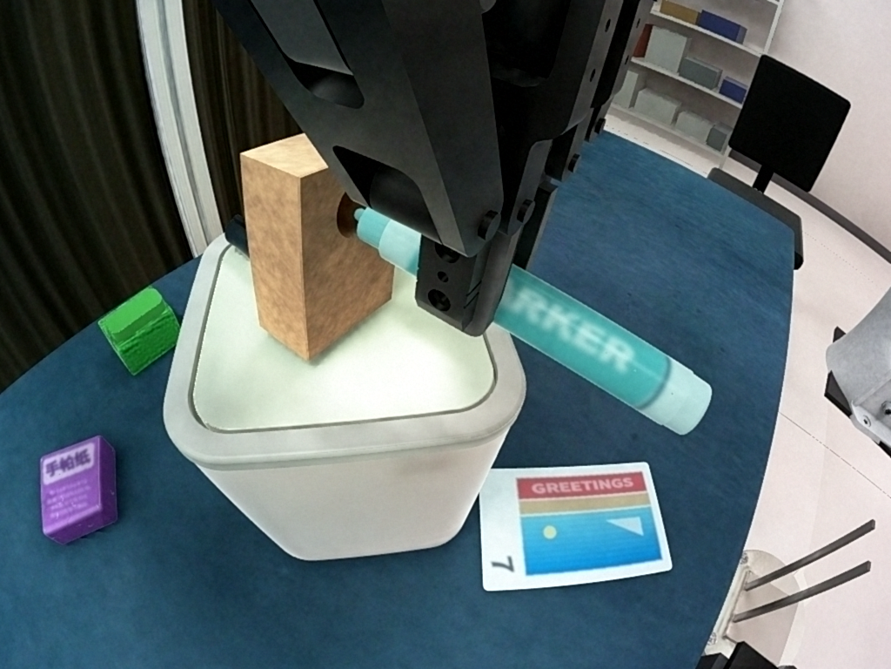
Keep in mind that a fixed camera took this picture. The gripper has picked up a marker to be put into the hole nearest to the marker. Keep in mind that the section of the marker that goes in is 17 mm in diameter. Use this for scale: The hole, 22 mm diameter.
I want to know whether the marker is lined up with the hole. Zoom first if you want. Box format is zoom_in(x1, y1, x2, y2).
zoom_in(310, 130, 470, 290)
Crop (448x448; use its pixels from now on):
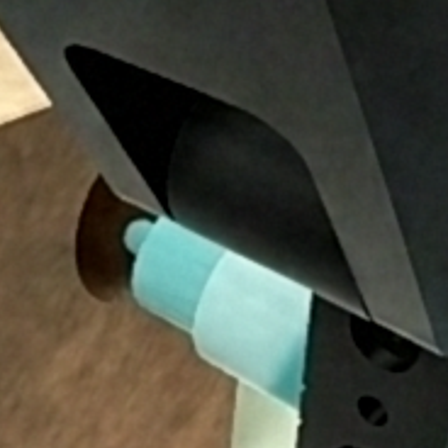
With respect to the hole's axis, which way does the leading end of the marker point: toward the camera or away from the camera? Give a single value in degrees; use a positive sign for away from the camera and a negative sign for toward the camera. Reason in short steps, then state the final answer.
If it were straight, the marker would be seen about 54° from end-on
It's seen about 58° from end-on
Its tail end leans 58 - 54 = 4° away from the camera, so its leading end points toward the camera
Answer: -4
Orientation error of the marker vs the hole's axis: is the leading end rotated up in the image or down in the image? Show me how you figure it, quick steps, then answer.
Leading end at [129, 230]
20 mm back along its center line: [269, 305]
If it were straight, that would be at [268, 294]
The difference has a component of 9.4 px down in the image
At about 9.38 px/mm, that's 9.4 / 9.38 = 1.0 mm
Its tail end leans asin(1.0 / 20) = 3° that way, so its leading end points up in the image
Answer: Up
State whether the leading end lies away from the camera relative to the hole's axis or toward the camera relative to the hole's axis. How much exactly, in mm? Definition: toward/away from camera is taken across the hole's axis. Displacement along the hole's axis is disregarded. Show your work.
Leading end at [129, 230], hole at [141, 215]
Gap along the axis ≈ 1.3 mm
Pushed straight in, it lands at [120, 226]
Its miss has a component of 14.4 px toward the camera
Scale that way ≈ 5.06 px/mm
Offset = 14.4 / 5.06 = 2.8 mm
Answer: Toward, 2.8 mm
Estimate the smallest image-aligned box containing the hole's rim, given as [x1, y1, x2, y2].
[74, 125, 202, 302]
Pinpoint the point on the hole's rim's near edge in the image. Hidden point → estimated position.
[88, 191]
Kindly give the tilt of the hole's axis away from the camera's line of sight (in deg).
54°
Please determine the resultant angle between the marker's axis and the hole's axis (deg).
5°
